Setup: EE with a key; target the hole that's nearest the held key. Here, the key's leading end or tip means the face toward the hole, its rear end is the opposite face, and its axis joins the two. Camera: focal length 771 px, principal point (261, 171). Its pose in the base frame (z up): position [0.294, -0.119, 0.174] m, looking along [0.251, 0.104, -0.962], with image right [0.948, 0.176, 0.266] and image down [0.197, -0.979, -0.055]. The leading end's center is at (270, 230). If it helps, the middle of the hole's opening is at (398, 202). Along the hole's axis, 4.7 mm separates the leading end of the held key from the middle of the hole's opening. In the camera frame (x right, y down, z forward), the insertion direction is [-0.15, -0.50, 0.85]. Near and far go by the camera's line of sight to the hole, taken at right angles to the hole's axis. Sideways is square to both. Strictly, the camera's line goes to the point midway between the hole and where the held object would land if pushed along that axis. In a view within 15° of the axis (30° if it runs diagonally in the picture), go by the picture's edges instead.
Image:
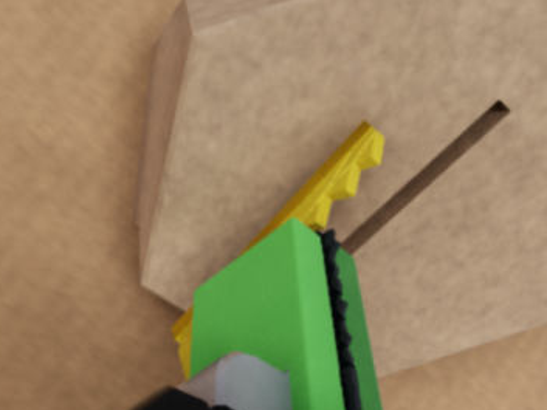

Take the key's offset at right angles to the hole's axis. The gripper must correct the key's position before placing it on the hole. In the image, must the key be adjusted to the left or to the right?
To the right
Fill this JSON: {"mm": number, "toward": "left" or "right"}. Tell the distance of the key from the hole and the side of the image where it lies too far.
{"mm": 23, "toward": "left"}
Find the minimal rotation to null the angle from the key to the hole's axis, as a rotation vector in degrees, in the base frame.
[8, -3, -2]
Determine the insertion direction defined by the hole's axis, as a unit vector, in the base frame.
[-0.03, 0.55, -0.83]
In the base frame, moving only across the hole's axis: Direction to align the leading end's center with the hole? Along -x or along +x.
+x
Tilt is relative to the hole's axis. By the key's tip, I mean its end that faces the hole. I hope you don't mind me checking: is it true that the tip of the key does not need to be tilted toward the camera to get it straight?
No
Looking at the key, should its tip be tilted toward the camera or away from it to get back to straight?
toward
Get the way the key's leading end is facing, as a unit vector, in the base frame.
[-0.10, 0.43, -0.90]
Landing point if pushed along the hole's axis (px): (266, 215)
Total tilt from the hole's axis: 8.9°
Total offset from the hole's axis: 24 mm
